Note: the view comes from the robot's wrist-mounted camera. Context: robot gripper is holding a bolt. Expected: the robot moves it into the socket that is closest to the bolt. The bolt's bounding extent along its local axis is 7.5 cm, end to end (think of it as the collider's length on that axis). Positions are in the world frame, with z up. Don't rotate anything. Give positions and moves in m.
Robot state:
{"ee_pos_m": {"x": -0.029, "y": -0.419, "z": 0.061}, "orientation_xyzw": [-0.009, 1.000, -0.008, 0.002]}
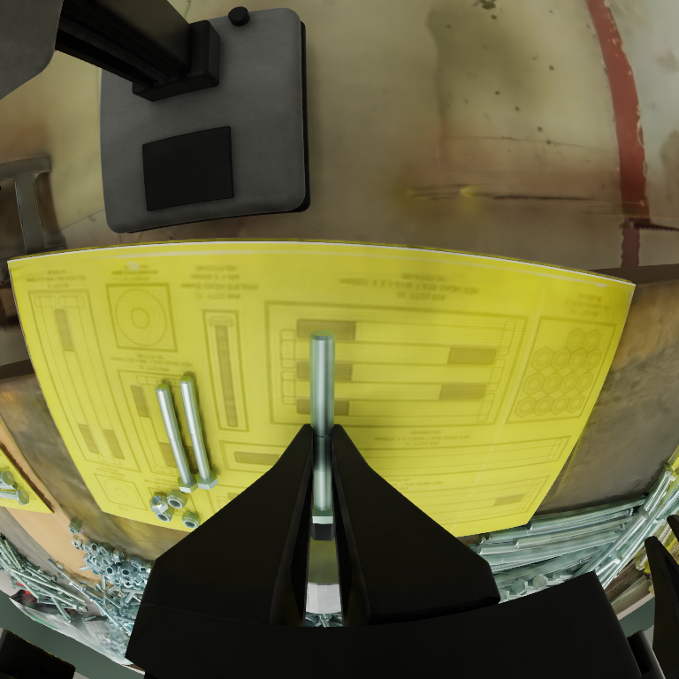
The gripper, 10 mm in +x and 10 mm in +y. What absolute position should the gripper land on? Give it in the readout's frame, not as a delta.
{"x": -0.019, "y": -0.409, "z": 0.061}
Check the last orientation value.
[-0.009, 1.000, -0.008, 0.002]
